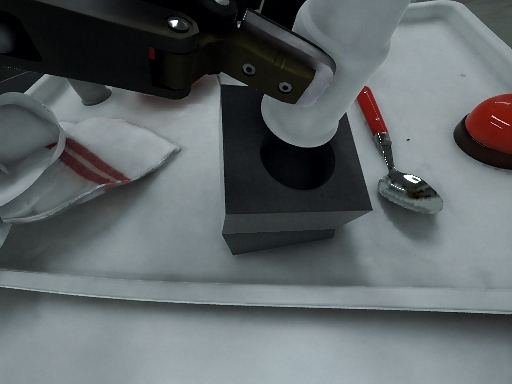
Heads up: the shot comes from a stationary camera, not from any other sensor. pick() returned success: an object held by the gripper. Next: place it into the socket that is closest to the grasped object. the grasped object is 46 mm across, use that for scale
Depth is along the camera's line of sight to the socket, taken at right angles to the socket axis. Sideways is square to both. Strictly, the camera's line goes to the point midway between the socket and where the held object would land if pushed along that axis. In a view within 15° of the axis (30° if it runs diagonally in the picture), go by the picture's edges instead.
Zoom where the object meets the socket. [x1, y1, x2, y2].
[170, 0, 450, 280]
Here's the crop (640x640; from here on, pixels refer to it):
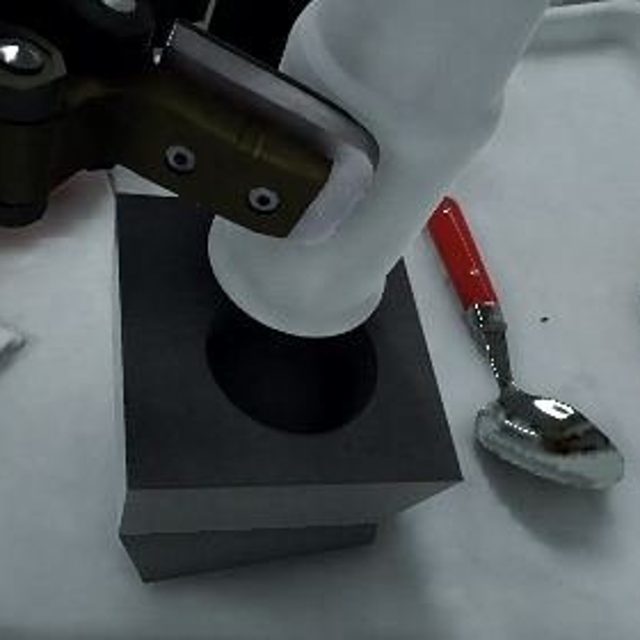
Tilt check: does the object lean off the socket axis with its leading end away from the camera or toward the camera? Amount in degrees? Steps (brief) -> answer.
If it were straight, the object would be seen about 45° from end-on
It's seen about 46° from end-on
Its tail end leans 46 - 45 = 1° away from the camera, so its leading end points toward the camera
Answer: toward, 1°
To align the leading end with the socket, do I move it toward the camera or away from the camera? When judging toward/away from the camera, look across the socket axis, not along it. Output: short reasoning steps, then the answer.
Leading end at [297, 258], socket at [293, 351]
Gap along the axis ≈ 12.4 mm
Pushed straight in, it lands at [281, 289]
Its miss has a component of 48.8 px away from the camera
Scale that way ≈ 3.02 px/mm
Offset = 48.8 / 3.02 = 16.2 mm
Answer: toward
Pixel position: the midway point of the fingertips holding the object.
[369, 131]
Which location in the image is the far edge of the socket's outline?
[326, 290]
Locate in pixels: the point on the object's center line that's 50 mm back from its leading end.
[403, 60]
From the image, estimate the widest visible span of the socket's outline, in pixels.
180 px
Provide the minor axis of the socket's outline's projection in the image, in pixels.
147 px
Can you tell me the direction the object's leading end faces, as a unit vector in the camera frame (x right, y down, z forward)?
[-0.20, 0.38, 0.90]
